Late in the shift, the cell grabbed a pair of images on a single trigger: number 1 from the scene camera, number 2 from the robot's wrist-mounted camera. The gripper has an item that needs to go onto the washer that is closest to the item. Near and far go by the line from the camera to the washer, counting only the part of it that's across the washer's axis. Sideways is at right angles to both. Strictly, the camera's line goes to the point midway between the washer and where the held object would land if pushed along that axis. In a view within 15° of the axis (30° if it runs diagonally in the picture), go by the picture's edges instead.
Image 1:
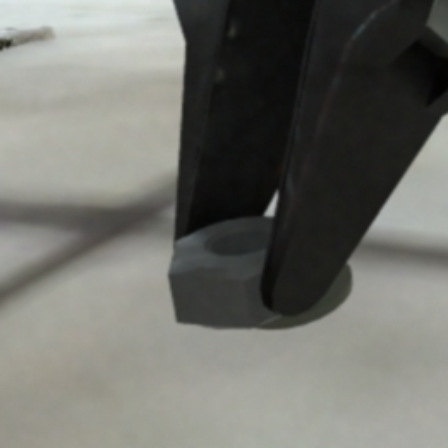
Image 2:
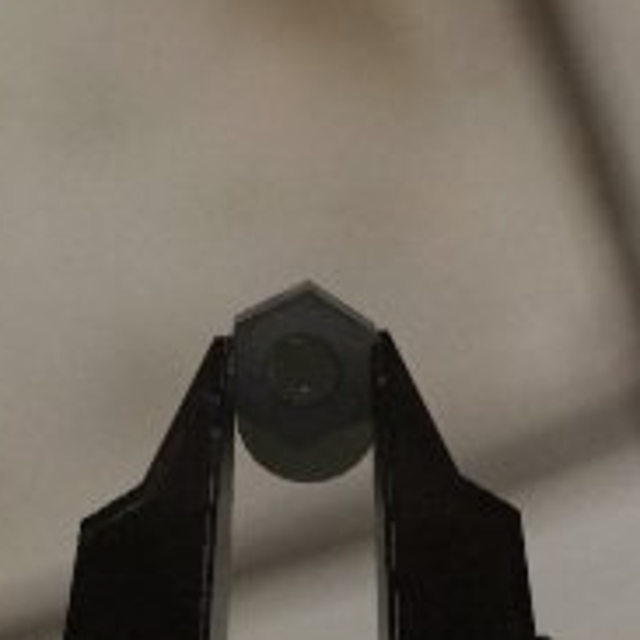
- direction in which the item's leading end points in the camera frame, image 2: [0.16, -0.06, 0.99]
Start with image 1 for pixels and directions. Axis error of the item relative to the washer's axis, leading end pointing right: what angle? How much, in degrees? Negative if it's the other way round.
-2
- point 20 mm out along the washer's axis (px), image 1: (269, 142)
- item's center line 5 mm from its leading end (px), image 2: (302, 366)
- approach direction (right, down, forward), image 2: [0.19, 0.01, 0.98]
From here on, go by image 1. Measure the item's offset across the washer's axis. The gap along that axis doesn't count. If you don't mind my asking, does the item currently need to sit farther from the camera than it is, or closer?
farther
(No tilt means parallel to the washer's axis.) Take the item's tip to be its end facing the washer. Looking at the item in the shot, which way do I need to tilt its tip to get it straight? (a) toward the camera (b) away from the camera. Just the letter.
b
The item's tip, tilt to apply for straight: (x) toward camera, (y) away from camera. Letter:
y
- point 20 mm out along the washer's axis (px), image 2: (301, 448)
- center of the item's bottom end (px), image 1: (250, 296)
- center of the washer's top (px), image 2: (308, 412)
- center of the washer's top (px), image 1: (291, 279)
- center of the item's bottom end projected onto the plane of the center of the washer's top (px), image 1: (252, 305)
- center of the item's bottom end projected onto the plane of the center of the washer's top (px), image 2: (303, 355)
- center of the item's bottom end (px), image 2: (302, 357)
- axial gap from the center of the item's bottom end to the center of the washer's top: 1 mm
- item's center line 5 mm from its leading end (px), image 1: (245, 261)
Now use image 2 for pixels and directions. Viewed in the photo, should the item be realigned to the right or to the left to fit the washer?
Right
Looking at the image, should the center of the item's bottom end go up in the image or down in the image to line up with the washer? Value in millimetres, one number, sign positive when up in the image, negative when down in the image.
-6
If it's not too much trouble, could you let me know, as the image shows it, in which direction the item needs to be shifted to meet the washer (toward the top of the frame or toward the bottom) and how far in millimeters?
Toward the bottom of the frame, 6 mm
